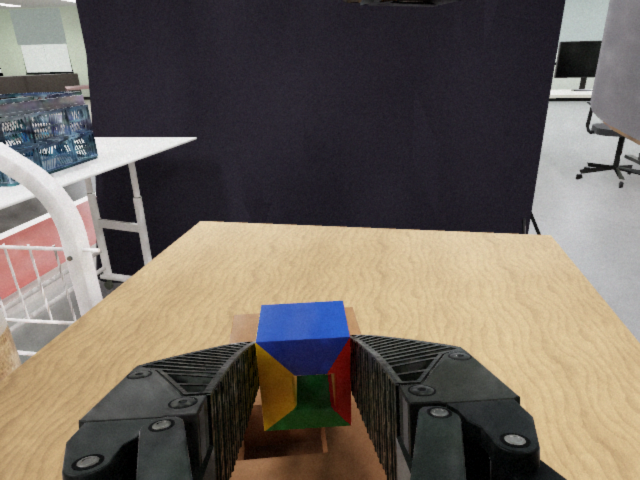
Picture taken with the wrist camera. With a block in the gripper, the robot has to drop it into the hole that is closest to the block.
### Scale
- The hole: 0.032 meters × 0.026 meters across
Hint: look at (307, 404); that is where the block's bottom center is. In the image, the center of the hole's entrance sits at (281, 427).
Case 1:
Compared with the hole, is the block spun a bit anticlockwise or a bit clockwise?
clockwise
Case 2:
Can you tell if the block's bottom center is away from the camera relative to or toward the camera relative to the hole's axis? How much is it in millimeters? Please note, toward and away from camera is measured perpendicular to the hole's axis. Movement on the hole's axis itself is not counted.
away, 1.3 mm
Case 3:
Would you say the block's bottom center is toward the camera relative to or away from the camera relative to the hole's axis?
away
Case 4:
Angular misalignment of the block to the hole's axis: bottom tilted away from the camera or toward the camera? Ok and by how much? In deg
toward, 1°
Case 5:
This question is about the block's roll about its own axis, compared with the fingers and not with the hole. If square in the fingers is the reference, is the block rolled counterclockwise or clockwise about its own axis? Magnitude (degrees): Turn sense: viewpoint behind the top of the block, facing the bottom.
0°
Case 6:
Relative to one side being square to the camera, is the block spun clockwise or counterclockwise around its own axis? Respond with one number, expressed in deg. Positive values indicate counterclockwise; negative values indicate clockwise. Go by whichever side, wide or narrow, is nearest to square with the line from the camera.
-1
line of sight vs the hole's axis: 46°
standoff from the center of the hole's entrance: 8.7 mm
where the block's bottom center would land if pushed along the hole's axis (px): (308, 422)
